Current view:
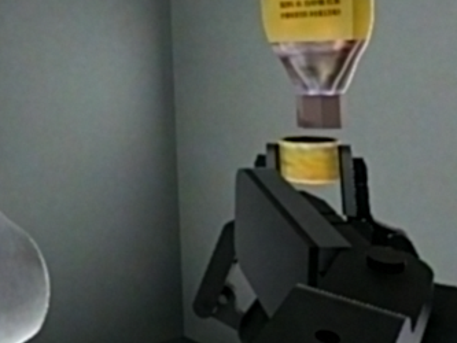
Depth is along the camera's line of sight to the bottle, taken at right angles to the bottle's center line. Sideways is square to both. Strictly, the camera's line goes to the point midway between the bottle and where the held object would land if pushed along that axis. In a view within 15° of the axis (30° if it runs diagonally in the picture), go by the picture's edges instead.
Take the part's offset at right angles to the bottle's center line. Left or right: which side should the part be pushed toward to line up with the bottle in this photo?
right

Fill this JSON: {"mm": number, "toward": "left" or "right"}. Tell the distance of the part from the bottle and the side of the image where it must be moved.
{"mm": 7.9, "toward": "right"}
